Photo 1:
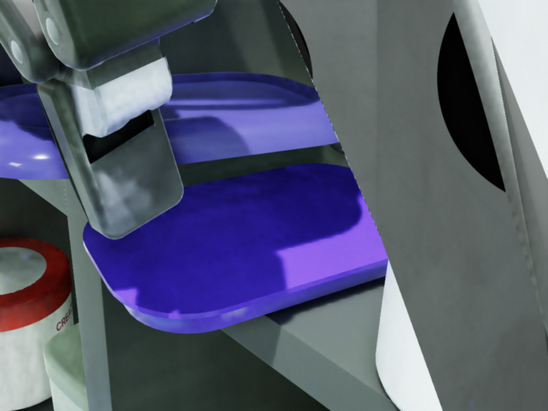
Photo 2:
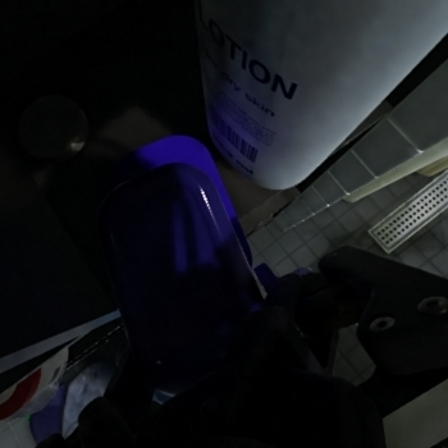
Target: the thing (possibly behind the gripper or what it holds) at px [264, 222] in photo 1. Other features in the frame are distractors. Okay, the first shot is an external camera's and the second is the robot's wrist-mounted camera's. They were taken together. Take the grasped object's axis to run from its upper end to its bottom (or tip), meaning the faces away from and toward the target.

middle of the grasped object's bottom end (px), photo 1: (163, 125)
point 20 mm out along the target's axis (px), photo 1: (267, 167)
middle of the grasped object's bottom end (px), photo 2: (176, 270)
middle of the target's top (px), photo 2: (178, 219)
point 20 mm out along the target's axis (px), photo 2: (174, 214)
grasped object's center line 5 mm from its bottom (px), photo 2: (174, 270)
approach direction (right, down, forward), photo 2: [0.11, 0.20, 0.97]
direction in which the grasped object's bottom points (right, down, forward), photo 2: [0.22, 0.21, 0.95]
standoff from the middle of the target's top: 35.9 mm
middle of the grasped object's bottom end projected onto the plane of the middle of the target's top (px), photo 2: (184, 270)
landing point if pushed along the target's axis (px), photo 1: (166, 232)

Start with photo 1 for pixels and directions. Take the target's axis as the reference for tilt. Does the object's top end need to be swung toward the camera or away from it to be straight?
The top end needs to be swung toward the camera.

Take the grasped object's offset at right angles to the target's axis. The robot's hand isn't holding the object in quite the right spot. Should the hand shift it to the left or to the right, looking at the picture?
It should shift it to the right.

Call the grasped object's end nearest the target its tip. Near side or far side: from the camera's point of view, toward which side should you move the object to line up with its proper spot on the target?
Far side

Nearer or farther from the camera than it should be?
nearer

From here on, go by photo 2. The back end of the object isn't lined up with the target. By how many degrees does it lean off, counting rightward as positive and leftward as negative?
-6°
